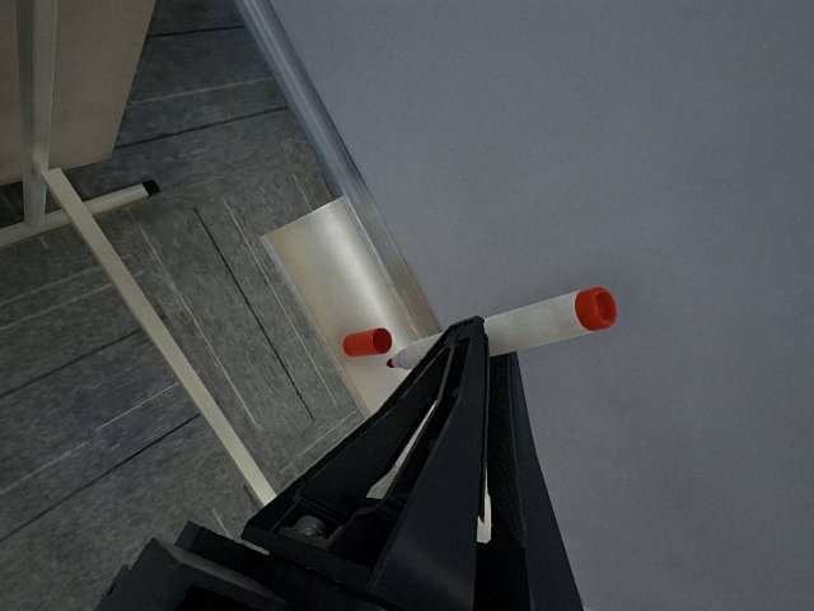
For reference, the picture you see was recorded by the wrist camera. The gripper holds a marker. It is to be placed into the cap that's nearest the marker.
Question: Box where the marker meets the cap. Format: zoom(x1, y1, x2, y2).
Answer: zoom(320, 270, 450, 400)
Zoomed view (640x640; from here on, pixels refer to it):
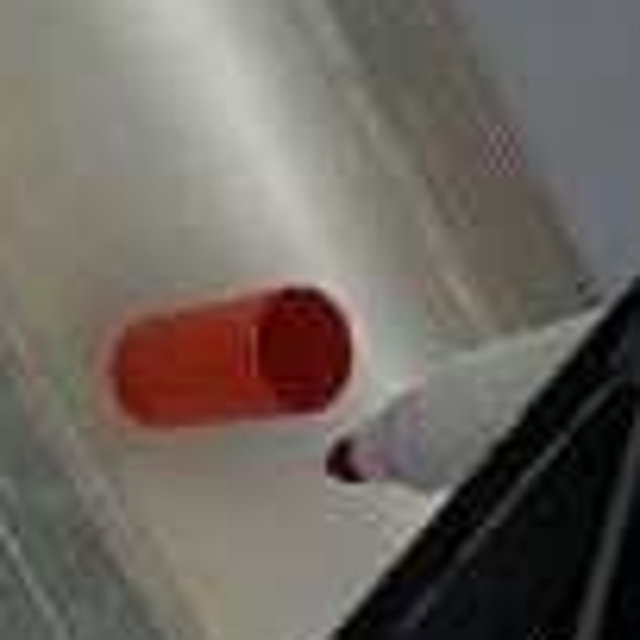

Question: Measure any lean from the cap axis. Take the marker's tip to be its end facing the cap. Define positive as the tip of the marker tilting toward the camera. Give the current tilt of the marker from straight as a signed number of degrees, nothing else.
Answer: -3

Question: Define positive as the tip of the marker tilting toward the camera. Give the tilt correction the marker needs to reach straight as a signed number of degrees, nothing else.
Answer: 3

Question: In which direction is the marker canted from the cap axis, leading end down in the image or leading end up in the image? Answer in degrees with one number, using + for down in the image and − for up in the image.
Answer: 6

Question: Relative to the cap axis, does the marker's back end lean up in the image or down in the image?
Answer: Up
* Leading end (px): [330, 465]
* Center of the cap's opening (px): [303, 349]
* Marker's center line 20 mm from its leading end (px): [475, 427]
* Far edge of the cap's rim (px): [348, 345]
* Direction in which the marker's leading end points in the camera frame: [-0.56, 0.24, 0.79]
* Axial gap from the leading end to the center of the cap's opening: 1.1 mm
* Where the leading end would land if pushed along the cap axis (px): [322, 466]
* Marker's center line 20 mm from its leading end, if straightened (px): [488, 453]
